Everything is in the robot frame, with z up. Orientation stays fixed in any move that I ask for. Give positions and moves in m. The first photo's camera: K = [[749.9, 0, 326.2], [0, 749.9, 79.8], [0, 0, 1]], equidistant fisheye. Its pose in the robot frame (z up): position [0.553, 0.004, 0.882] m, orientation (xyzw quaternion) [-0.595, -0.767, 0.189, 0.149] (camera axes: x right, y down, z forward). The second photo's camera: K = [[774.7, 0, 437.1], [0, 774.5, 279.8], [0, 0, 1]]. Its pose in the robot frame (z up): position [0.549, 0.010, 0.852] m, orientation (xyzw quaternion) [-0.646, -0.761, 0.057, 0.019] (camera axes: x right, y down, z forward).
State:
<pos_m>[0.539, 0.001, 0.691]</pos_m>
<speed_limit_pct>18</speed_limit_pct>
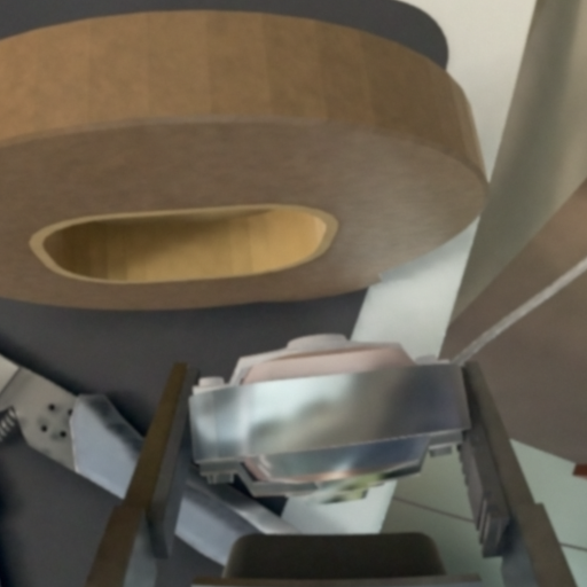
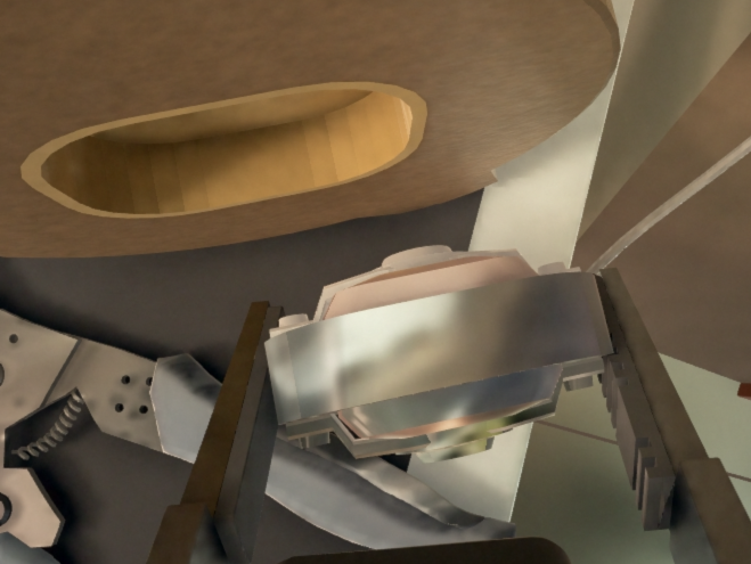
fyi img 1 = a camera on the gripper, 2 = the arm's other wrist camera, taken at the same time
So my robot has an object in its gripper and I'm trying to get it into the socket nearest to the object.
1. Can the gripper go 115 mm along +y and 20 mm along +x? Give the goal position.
[0.559, 0.116, 0.691]
